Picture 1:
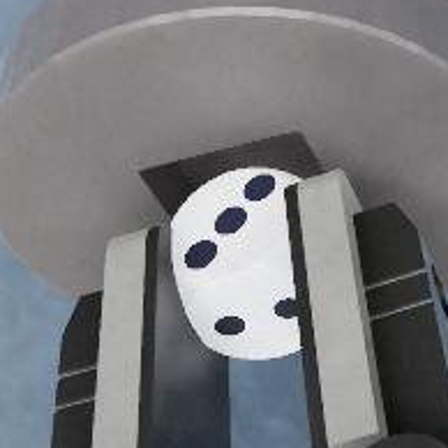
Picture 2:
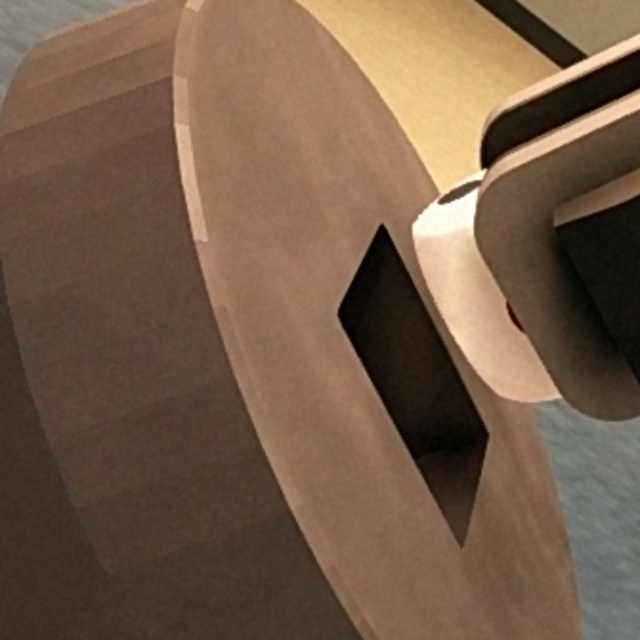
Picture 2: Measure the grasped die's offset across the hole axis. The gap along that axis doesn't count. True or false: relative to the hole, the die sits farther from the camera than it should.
True
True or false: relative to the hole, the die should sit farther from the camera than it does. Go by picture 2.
False
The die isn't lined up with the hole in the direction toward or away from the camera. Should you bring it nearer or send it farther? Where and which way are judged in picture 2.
Nearer
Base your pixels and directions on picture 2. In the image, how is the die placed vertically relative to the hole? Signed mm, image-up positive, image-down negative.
+4 mm
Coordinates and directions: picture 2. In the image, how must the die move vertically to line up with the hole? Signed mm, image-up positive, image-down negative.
-4 mm
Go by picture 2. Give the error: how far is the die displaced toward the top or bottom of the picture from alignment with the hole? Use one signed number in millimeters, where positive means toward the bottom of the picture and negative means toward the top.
-4 mm
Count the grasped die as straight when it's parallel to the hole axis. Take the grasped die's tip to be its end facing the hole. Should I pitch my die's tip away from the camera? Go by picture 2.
Yes.
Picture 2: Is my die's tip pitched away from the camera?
No.
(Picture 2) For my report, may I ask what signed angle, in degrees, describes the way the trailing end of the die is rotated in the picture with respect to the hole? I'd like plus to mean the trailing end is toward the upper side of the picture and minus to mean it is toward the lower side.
+5.9°
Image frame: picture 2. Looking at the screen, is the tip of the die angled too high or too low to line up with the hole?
Too low
